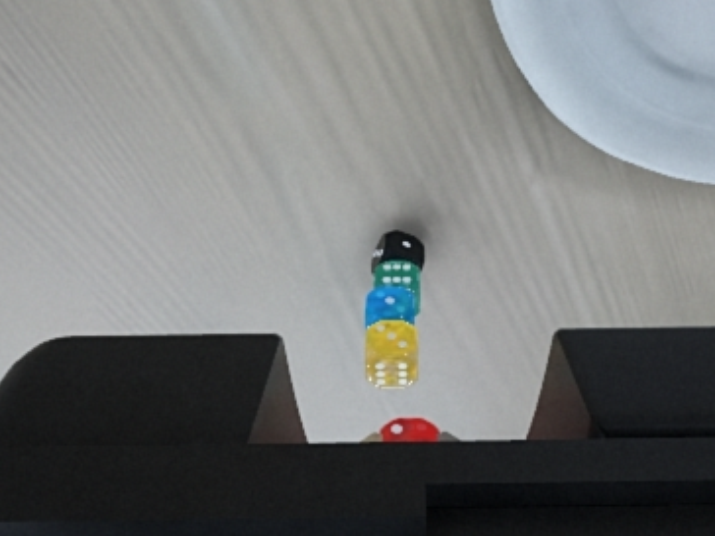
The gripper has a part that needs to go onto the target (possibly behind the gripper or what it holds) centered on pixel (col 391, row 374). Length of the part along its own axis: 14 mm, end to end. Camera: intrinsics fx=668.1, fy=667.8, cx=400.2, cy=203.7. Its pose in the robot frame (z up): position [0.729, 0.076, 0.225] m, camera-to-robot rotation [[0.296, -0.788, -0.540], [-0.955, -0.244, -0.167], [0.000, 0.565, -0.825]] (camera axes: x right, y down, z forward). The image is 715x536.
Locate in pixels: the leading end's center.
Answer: (409, 435)
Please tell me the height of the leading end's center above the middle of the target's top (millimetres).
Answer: 19.2
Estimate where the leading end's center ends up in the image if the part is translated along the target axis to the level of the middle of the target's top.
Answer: (408, 373)
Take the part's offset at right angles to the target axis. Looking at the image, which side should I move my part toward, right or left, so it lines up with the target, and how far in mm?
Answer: Left, 4.4 mm
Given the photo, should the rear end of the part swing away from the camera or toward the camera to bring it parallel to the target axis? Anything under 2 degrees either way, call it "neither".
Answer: Away
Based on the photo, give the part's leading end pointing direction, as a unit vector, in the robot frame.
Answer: [-0.07, -0.01, -1.00]
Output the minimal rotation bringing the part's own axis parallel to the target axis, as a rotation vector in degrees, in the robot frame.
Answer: [1, -4, 0]
